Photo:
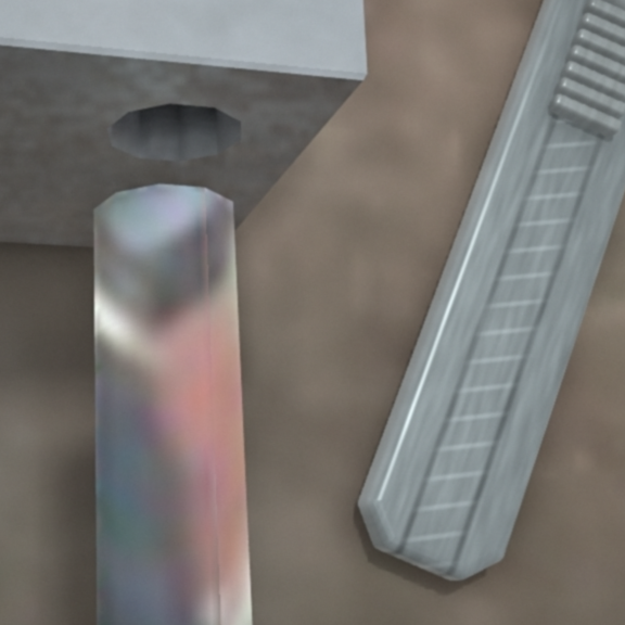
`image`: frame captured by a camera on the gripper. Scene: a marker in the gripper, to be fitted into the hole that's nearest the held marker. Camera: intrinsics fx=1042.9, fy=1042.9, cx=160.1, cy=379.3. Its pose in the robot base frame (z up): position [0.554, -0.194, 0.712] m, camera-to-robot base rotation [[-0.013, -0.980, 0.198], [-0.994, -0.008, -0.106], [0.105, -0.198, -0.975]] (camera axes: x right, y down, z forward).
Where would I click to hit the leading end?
[164, 214]
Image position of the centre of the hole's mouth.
[174, 134]
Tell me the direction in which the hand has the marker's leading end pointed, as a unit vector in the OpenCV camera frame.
[-0.02, -0.96, 0.26]
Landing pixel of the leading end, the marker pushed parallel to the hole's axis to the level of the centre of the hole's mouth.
[162, 101]
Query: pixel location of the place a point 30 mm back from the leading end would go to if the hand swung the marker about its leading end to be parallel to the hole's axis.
[168, 513]
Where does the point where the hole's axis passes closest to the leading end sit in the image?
[176, 239]
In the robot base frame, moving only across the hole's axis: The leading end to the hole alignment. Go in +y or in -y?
-y
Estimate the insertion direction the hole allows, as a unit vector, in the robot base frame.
[1.00, 0.00, 0.00]
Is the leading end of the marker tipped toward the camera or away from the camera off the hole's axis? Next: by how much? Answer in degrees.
Away, 4°
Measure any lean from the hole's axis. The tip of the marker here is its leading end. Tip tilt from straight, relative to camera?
4° away from the camera.
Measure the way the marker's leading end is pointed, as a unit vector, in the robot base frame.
[1.00, 0.00, -0.07]
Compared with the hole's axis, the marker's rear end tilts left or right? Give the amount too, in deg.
Right, 1°
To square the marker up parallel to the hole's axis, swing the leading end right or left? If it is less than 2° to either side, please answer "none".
none
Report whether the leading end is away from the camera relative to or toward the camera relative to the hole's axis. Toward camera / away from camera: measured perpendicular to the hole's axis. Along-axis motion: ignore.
Toward
